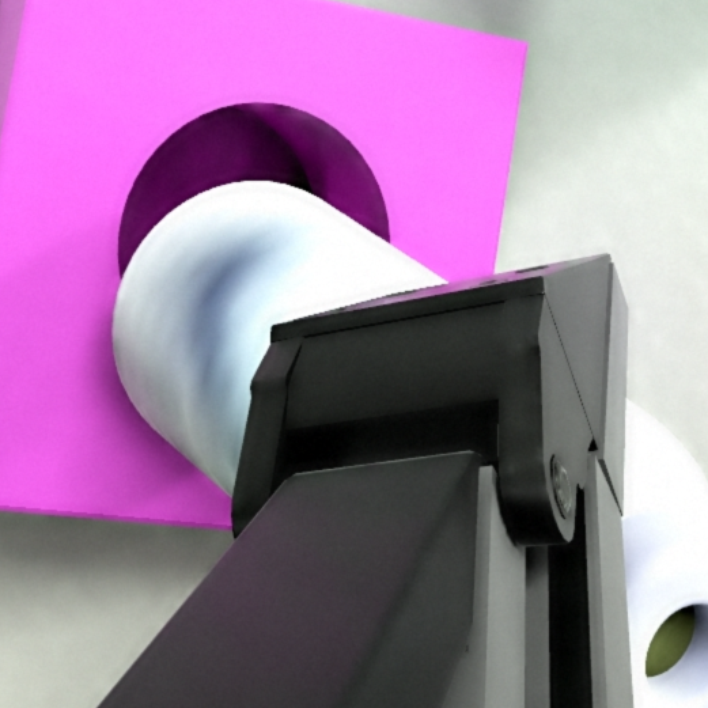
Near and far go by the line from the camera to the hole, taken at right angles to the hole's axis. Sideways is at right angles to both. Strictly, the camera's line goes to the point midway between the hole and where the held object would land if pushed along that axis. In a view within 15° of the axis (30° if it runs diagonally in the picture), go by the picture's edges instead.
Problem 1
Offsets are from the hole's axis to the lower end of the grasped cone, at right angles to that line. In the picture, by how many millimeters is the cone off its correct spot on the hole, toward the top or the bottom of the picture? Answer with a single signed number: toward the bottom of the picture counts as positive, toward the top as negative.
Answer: +12.5 mm

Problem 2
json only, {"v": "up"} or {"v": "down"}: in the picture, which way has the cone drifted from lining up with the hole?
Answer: {"v": "down"}

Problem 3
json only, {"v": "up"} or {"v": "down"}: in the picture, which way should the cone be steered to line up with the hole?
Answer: {"v": "up"}

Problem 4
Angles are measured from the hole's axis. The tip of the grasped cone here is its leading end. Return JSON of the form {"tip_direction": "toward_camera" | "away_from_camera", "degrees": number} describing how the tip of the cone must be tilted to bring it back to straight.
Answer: {"tip_direction": "away_from_camera", "degrees": 6}

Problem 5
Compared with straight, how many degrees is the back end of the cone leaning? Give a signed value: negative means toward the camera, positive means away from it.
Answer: +6°

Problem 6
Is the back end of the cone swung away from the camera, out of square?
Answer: Yes

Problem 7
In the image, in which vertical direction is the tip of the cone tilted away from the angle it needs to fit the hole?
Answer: Up

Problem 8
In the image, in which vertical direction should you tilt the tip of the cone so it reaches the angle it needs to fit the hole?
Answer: Down

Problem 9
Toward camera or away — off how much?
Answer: 1.6 mm toward the camera.

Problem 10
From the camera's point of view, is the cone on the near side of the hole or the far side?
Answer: The near side.

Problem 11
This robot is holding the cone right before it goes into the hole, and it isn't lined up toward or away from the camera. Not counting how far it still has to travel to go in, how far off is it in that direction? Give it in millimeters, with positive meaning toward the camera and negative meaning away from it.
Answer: +1.6 mm
